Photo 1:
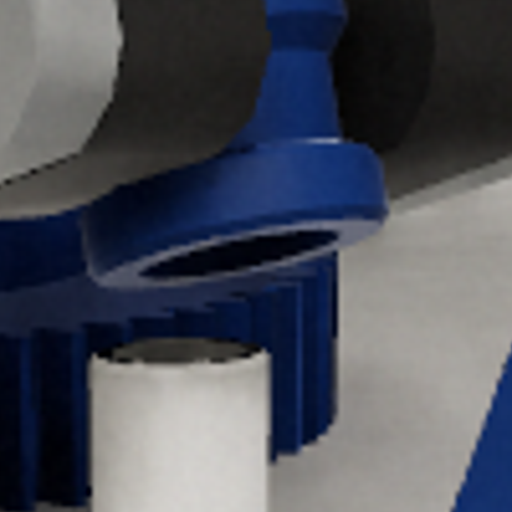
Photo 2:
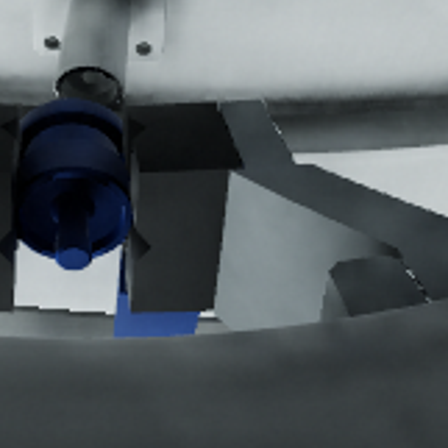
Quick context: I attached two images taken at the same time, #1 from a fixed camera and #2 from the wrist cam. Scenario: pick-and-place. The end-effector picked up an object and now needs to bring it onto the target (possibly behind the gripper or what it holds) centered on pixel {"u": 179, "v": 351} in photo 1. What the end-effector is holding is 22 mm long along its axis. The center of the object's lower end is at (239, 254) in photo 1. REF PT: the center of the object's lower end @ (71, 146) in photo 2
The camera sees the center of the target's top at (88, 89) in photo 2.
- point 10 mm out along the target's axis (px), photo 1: (178, 125)
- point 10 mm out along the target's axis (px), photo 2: (80, 152)
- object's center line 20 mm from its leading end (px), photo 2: (73, 249)
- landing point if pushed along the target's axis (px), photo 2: (75, 116)
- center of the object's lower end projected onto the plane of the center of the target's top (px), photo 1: (239, 366)
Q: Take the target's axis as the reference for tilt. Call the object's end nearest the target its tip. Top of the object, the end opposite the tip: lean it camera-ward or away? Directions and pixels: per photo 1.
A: Camera-ward
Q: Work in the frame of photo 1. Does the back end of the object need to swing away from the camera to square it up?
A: No
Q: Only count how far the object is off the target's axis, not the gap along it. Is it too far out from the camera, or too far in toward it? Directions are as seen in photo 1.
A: Too far in toward the camera, 4.4 mm.
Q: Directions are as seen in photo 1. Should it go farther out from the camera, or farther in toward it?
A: Farther out from the camera, 4.4 mm.
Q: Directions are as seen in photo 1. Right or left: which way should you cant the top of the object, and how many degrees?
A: Right, 9 degrees
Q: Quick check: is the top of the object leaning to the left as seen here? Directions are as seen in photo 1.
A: Yes.
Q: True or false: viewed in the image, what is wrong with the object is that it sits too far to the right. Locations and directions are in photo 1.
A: True
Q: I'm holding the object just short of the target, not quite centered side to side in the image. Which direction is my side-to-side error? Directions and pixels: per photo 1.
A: Rightward.
